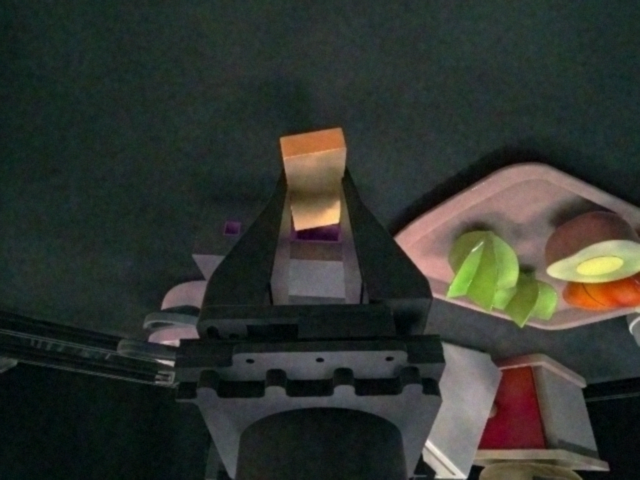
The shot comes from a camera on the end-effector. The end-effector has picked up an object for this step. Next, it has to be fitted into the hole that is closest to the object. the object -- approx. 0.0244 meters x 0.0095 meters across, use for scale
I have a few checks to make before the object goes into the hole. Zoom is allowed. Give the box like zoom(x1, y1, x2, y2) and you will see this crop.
zoom(210, 60, 450, 300)
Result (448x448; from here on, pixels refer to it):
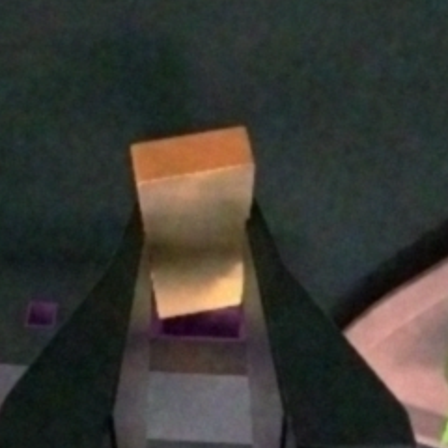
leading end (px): (197, 297)
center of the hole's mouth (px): (199, 321)
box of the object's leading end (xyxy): [154, 275, 240, 319]
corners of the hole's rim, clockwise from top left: (160, 305), (240, 309), (239, 338), (157, 334)
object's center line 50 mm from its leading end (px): (194, 214)
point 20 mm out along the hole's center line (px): (197, 286)
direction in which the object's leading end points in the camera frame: [0.00, 0.34, 0.94]
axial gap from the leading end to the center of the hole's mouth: 19 mm
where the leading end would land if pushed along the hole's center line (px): (198, 329)
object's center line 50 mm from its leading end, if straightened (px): (191, 181)
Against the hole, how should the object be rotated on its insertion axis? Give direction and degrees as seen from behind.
Clockwise 14.4°
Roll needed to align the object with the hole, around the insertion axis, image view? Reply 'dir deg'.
cw 14.4
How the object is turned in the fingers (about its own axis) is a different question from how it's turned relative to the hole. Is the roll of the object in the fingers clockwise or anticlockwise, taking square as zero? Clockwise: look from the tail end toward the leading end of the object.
anticlockwise
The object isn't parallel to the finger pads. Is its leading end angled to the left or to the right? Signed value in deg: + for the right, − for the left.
0.3
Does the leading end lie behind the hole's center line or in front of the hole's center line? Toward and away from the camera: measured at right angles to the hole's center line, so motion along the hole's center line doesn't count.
in front
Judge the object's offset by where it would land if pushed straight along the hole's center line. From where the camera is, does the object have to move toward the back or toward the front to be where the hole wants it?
back
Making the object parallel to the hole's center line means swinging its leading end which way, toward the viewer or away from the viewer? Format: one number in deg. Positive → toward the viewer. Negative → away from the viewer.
10.8
